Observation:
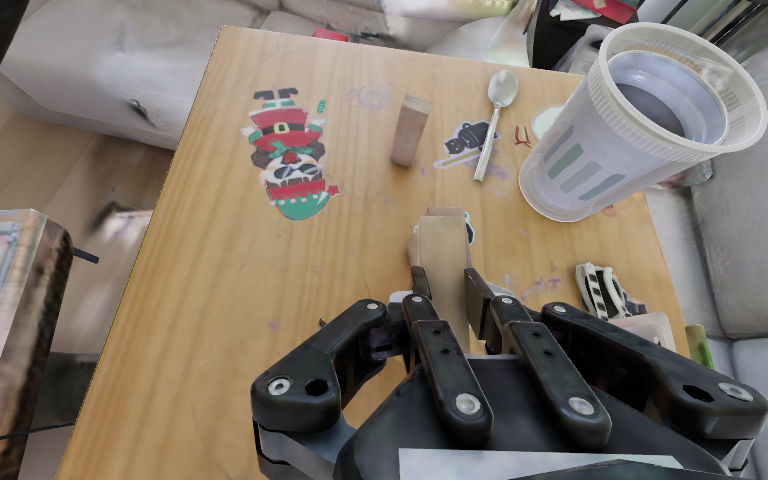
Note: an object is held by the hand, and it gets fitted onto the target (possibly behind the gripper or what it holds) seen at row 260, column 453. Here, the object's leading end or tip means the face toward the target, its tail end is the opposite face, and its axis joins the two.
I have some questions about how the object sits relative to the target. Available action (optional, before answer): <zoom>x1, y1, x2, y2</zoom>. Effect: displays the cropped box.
<zoom>300, 130, 590, 420</zoom>
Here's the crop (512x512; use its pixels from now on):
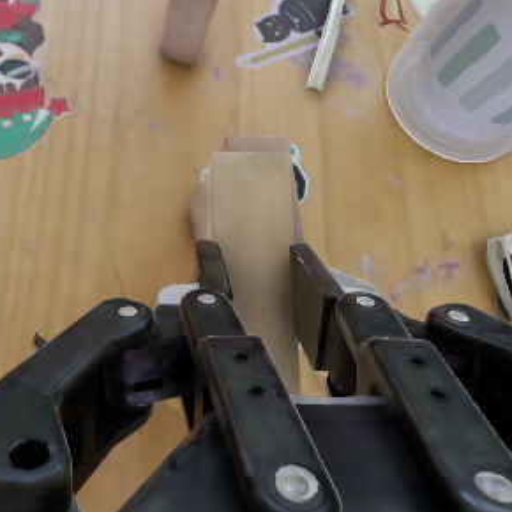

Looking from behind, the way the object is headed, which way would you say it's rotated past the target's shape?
Clockwise.

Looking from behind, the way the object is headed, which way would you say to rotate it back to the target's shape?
Counterclockwise.

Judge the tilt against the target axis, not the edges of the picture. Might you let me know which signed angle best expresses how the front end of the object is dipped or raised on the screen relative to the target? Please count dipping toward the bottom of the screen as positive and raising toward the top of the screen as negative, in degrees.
-7°

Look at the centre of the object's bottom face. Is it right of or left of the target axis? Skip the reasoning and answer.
Left

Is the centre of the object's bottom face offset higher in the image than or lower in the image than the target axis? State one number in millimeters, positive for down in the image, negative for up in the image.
+19.0

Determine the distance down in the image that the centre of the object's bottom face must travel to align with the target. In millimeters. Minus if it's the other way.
-19.0

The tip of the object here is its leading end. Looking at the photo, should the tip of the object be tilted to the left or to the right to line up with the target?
To the left.
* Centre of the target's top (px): (270, 229)
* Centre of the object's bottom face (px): (245, 276)
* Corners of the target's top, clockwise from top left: (225, 134), (289, 134), (322, 338), (248, 341)
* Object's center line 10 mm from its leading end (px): (251, 272)
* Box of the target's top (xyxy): [225, 134, 322, 341]
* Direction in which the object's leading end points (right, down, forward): [0.01, 0.26, 0.96]
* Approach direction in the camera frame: [-0.11, 0.37, 0.92]
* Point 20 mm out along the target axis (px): (290, 210)
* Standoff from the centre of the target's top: 7.7 mm
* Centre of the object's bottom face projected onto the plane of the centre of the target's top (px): (239, 281)
